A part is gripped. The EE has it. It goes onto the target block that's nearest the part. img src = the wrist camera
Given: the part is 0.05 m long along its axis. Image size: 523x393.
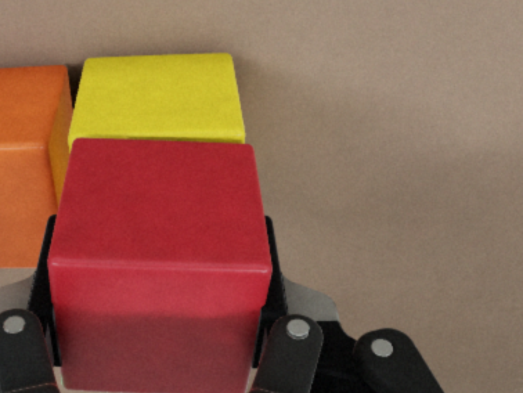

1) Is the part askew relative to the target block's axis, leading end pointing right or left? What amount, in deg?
1° right
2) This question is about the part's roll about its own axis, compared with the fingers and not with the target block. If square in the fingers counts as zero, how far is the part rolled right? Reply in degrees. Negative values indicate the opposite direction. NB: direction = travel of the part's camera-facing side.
2
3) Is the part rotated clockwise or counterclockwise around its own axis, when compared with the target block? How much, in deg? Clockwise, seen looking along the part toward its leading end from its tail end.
4° clockwise
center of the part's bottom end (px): [160, 207]
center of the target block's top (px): [159, 204]
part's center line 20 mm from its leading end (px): [159, 254]
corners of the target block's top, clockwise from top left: [66, 137], [245, 132], [240, 261], [86, 265]
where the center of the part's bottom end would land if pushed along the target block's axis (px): [160, 203]
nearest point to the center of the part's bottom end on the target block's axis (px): [159, 208]
